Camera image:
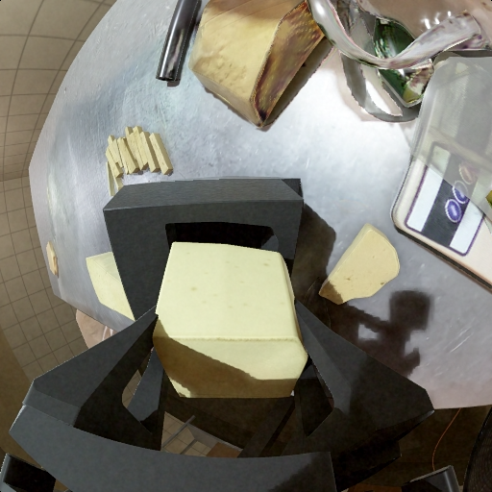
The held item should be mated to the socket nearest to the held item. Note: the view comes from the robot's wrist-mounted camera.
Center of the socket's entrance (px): (224, 260)
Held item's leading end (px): (231, 280)
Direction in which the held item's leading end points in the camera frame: [-0.02, -0.50, 0.87]
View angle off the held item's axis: 38.3 deg
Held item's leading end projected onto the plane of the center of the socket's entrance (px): (229, 270)

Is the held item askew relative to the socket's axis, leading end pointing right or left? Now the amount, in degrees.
8.9 deg right

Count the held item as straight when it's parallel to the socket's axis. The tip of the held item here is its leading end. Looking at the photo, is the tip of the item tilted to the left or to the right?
To the right.

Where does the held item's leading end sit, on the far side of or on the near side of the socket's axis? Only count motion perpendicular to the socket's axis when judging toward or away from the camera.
Far side

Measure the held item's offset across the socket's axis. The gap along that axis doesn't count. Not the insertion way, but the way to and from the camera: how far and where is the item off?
8.1 mm too far from the camera

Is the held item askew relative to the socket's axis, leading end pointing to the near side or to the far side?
Far side

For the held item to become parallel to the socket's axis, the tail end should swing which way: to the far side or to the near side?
Far side
